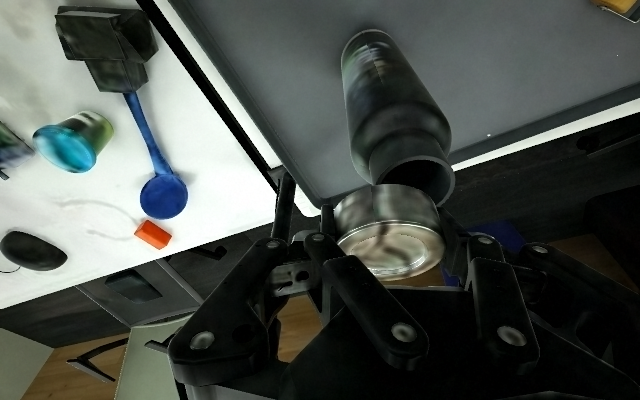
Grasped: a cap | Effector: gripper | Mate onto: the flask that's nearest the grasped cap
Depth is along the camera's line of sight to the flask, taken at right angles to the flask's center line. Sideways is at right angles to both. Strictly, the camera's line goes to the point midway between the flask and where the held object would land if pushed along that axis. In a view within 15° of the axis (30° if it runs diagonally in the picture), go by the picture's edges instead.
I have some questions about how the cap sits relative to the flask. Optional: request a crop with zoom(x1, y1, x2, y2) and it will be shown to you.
zoom(230, 80, 520, 370)
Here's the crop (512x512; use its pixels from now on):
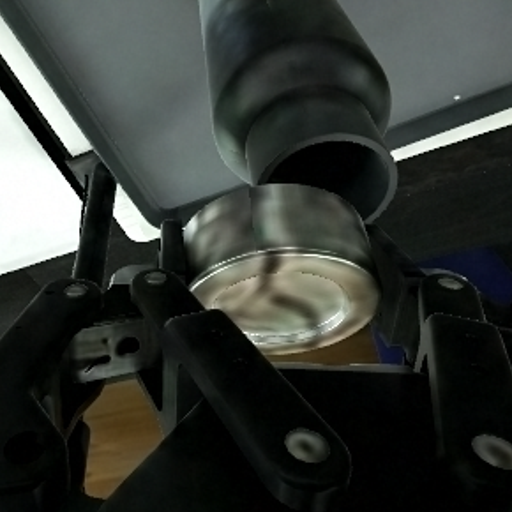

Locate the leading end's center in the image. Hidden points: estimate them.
(269, 245)

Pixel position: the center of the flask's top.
(324, 192)

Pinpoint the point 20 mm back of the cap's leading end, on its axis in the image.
(277, 301)

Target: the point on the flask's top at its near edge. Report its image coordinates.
(312, 136)

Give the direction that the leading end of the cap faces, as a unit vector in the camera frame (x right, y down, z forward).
[0.03, -0.75, 0.66]

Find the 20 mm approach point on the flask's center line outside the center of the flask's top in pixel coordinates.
(339, 232)

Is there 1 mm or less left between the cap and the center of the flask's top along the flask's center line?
No

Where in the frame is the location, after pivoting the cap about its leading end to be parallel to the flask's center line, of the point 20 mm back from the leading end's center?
(279, 296)

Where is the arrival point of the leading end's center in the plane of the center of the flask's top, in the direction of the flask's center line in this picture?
(259, 195)

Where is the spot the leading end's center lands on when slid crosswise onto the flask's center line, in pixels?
(342, 242)

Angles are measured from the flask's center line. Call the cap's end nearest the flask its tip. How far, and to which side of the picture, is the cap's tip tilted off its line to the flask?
3° to the right

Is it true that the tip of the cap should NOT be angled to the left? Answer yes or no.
no

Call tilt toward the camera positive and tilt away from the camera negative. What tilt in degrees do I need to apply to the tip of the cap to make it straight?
-6°

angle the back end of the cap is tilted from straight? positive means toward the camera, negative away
-6°
